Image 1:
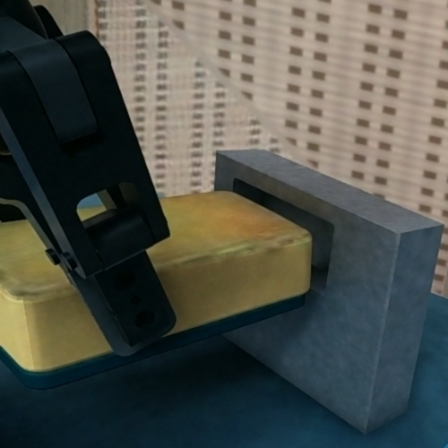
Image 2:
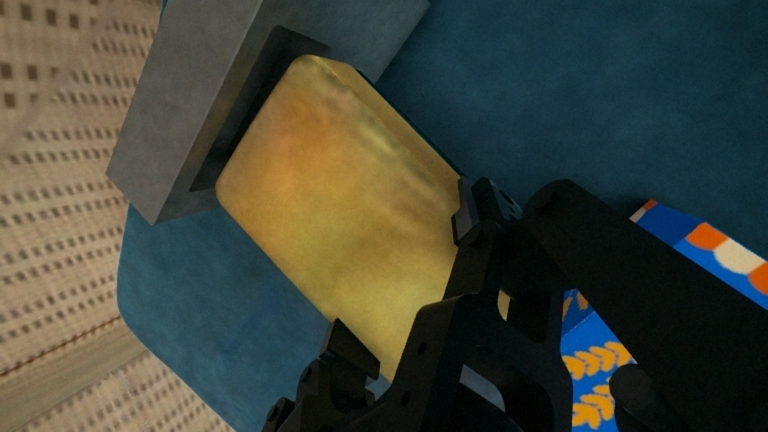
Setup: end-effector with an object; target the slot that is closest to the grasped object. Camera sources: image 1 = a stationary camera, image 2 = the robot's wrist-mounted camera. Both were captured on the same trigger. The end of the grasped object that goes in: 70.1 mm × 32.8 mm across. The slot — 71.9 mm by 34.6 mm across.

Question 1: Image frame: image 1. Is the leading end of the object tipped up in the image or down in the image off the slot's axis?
up
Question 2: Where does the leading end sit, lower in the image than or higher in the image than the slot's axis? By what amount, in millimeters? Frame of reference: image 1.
lower, 3.5 mm
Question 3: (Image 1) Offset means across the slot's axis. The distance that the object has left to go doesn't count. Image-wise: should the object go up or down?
Up
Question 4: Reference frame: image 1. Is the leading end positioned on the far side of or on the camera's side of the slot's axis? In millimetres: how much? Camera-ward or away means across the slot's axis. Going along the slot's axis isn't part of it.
camera's side, 0.2 mm
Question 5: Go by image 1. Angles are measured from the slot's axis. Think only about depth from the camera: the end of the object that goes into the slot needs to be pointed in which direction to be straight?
Away from the camera
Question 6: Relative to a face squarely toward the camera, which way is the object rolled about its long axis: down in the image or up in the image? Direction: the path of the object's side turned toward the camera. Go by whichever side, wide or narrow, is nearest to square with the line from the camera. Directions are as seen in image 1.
down
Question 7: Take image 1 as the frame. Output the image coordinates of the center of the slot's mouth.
(277, 234)
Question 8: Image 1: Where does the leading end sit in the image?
(271, 243)
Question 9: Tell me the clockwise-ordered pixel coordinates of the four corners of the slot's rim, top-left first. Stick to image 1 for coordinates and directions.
(233, 176), (334, 224), (325, 296), (228, 242)
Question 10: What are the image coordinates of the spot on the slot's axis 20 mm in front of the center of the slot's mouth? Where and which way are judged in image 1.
(240, 240)
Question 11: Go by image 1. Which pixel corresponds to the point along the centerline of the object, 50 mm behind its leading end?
(163, 266)
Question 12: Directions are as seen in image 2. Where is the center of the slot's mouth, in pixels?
(260, 120)
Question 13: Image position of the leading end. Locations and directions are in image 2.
(275, 124)
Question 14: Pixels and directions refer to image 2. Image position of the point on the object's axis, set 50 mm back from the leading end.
(364, 217)
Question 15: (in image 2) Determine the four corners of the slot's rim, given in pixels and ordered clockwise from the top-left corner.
(275, 23), (334, 47), (251, 181), (187, 193)
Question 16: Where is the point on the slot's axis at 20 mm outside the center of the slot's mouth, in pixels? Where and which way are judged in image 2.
(295, 155)
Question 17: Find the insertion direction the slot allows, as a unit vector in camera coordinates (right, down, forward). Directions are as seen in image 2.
[-0.70, -0.70, 0.12]
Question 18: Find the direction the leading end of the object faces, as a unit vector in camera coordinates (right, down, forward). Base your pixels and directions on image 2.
[-0.69, -0.72, 0.04]
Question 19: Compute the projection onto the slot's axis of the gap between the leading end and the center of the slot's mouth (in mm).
4.5 mm
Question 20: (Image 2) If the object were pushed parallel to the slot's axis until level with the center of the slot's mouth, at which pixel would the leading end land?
(268, 116)
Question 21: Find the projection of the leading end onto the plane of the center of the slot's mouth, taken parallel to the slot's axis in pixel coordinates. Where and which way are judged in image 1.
(279, 241)
